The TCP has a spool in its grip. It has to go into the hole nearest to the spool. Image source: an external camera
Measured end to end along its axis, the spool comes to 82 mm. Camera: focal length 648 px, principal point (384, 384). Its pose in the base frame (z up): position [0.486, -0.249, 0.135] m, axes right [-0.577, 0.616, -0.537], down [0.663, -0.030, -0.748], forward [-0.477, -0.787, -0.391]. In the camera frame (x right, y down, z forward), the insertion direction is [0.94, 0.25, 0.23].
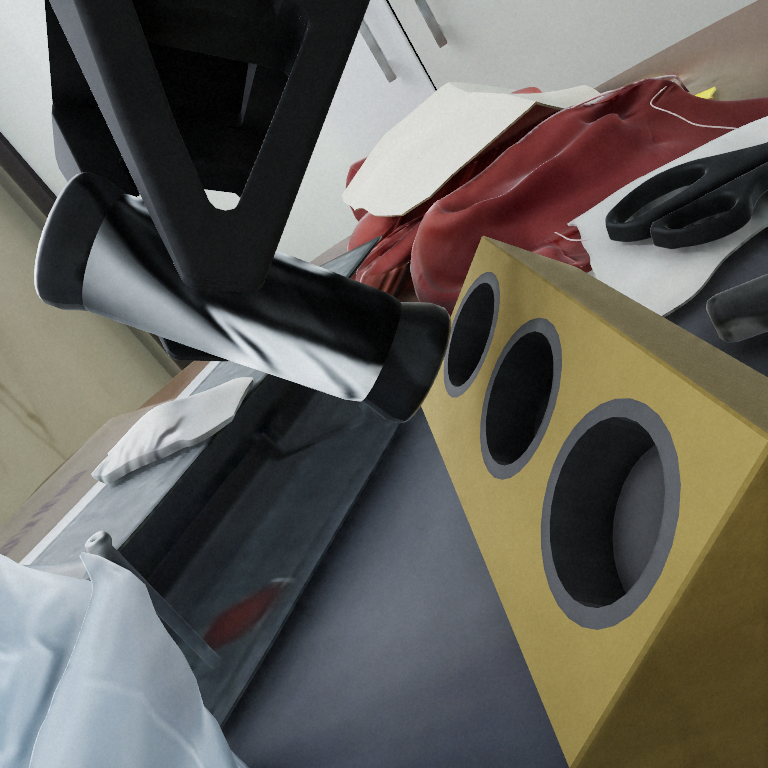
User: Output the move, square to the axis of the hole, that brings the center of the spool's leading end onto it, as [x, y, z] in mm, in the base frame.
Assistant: [3.6, 5.4, 0.4]
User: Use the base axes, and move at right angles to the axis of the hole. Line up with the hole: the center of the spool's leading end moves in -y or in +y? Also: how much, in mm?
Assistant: 5 mm +y
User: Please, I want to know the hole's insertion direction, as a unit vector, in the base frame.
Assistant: [-0.49, 0.39, -0.78]
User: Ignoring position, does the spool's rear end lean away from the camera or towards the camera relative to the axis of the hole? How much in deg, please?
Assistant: 0°
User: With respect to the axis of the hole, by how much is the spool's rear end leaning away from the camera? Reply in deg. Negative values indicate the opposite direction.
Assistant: 0
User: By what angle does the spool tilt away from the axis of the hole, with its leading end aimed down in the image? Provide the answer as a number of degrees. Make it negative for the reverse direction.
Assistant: +4
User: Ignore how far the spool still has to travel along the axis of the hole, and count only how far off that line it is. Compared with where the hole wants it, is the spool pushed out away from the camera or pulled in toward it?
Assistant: Pushed out
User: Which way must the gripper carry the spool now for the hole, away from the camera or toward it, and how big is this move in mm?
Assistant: Toward the camera, 6 mm.
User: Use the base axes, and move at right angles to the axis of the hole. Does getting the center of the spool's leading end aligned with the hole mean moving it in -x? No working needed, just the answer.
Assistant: no
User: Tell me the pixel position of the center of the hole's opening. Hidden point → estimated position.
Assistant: (516, 397)
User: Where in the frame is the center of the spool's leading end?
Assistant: (425, 366)
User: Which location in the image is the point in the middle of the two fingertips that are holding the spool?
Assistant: (212, 327)
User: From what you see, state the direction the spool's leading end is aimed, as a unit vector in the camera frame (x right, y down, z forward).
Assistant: [0.92, 0.32, 0.24]
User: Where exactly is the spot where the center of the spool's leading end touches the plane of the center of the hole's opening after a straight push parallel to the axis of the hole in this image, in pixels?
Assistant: (507, 389)
